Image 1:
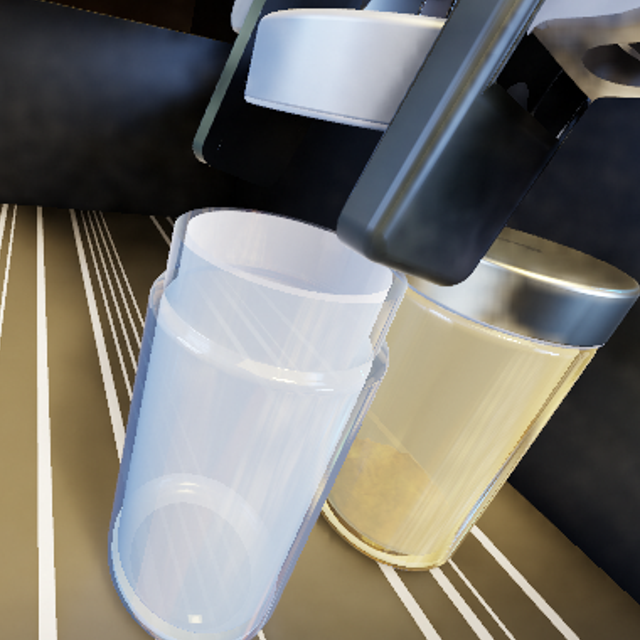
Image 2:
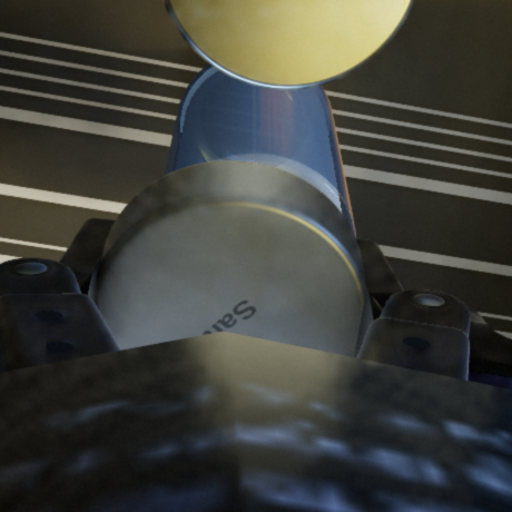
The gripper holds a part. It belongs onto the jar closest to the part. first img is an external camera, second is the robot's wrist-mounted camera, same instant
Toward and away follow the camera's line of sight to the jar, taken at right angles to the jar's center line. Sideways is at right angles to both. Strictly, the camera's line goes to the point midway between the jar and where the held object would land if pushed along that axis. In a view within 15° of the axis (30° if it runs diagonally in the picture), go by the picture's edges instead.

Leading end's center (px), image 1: (370, 121)
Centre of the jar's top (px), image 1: (269, 302)
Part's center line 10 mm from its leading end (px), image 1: (391, 57)
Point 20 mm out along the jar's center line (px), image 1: (301, 196)
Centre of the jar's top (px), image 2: (254, 253)
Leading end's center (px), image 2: (232, 276)
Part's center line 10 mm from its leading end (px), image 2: (231, 310)
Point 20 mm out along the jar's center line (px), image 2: (254, 305)
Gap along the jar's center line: 33 mm
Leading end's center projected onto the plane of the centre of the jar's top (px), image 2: (236, 192)
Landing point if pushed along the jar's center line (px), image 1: (312, 288)

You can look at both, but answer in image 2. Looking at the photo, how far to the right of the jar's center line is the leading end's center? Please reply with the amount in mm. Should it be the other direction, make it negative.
-4

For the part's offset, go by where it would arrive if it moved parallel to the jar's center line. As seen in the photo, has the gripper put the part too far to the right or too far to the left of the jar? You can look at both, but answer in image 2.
It has put it too far to the left.

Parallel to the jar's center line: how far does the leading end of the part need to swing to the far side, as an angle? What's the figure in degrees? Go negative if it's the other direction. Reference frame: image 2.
1

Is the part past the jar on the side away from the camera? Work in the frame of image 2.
No

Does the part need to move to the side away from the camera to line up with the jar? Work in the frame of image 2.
Yes

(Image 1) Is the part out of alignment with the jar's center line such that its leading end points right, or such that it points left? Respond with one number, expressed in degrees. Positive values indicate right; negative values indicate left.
1

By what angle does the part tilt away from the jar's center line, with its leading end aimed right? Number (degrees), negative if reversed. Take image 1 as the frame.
1
